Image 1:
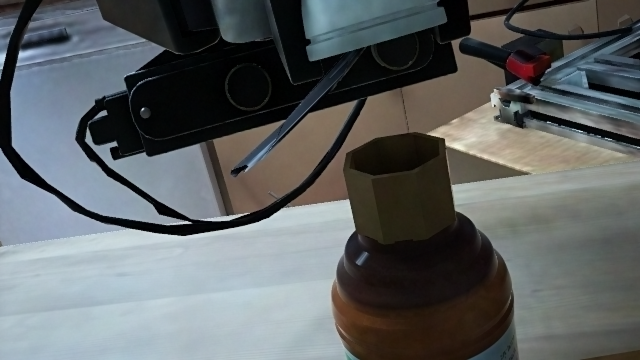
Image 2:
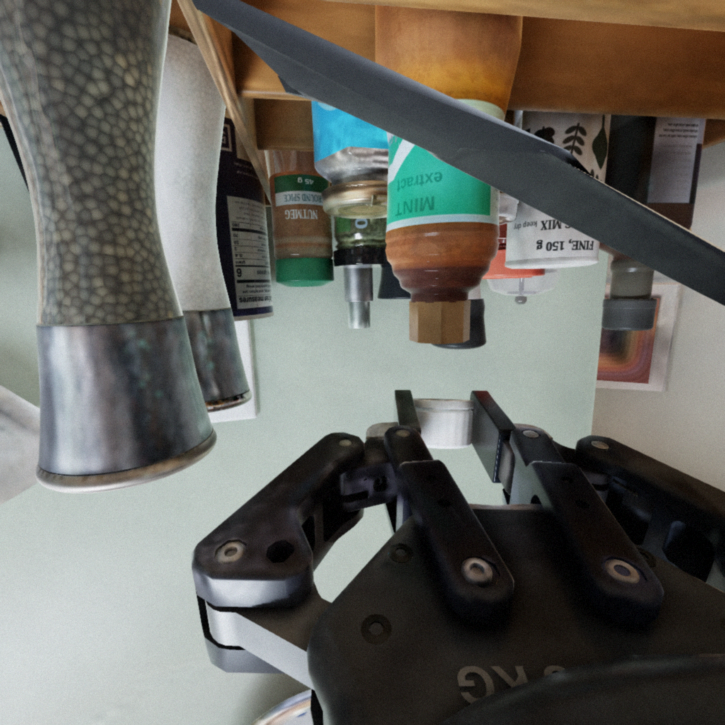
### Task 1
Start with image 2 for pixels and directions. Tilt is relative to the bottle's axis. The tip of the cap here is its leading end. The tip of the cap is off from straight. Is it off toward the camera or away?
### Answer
away

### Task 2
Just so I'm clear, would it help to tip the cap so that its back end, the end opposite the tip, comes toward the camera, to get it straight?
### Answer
No

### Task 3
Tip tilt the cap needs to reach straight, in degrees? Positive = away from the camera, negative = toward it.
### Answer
-15.2°

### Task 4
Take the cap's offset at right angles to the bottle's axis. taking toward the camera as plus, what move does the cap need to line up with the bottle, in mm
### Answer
+1.8 mm
